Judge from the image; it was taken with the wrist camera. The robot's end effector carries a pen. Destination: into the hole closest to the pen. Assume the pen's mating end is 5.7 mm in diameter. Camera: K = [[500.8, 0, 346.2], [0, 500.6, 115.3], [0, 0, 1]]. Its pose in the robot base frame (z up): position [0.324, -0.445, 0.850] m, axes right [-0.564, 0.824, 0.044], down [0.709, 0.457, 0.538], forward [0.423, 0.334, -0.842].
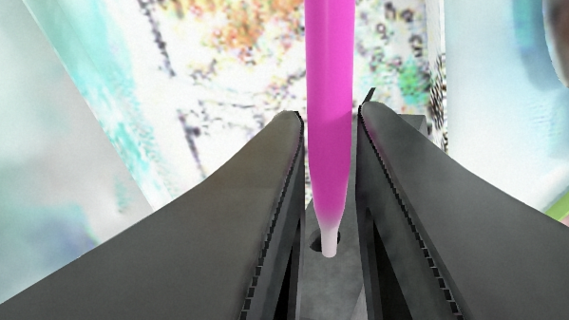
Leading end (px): (329, 252)
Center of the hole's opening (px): (324, 238)
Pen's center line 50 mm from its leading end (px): (329, 4)
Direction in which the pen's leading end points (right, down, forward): [-0.02, 0.84, 0.54]
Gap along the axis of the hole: 3.1 mm
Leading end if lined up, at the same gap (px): (321, 228)
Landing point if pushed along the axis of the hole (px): (332, 262)
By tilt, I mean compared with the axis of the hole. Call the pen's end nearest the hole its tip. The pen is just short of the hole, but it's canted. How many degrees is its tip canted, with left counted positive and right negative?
+11°
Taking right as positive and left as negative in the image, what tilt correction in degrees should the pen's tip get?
11°
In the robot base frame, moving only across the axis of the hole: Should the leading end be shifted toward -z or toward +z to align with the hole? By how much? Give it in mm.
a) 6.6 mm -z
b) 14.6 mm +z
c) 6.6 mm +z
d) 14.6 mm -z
a
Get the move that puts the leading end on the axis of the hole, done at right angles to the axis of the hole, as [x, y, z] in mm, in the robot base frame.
[1.1, -1.1, -6.6]
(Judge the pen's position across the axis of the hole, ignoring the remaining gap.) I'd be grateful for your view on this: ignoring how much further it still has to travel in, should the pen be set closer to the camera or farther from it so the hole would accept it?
farther
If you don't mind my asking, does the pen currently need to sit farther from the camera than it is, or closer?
farther
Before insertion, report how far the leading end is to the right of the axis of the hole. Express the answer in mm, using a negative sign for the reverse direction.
0.2
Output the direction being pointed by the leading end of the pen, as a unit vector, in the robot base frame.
[0.84, 0.55, 0.00]
